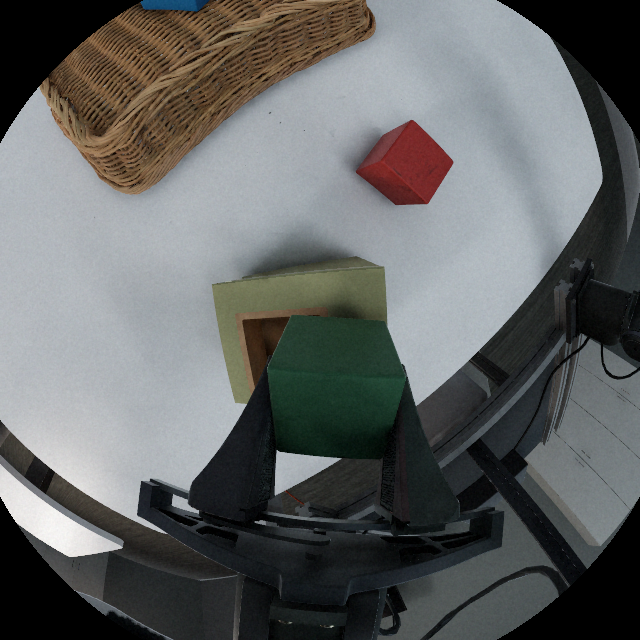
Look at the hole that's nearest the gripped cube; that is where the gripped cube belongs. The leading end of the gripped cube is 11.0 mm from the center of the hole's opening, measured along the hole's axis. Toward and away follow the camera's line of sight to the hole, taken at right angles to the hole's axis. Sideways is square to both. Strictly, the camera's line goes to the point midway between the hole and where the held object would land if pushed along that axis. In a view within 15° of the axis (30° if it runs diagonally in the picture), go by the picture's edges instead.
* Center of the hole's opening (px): [284, 356]
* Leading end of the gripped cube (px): [335, 357]
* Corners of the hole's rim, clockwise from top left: [241, 319], [320, 314], [328, 391], [255, 390]
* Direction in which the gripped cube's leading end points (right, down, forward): [0.09, -0.39, 0.91]
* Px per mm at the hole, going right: 1.6
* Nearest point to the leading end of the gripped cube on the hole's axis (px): [279, 363]
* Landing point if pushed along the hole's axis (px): [337, 351]
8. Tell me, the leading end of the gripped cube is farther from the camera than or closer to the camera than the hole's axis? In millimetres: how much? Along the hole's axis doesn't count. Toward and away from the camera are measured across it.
20.3 mm closer
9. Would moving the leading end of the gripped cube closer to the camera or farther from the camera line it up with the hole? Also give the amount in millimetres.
20.3 mm farther
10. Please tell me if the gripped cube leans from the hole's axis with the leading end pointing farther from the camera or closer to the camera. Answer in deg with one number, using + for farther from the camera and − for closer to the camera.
-7
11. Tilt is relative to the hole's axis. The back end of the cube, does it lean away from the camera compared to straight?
Yes
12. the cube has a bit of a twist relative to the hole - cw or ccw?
cw
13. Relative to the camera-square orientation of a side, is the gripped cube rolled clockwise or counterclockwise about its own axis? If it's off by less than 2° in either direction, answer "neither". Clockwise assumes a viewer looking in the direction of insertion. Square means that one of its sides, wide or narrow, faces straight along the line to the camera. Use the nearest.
neither
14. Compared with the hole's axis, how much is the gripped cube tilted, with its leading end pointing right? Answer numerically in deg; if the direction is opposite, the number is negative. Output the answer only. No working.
-8
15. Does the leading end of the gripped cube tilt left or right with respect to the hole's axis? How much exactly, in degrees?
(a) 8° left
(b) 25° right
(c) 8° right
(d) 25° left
a
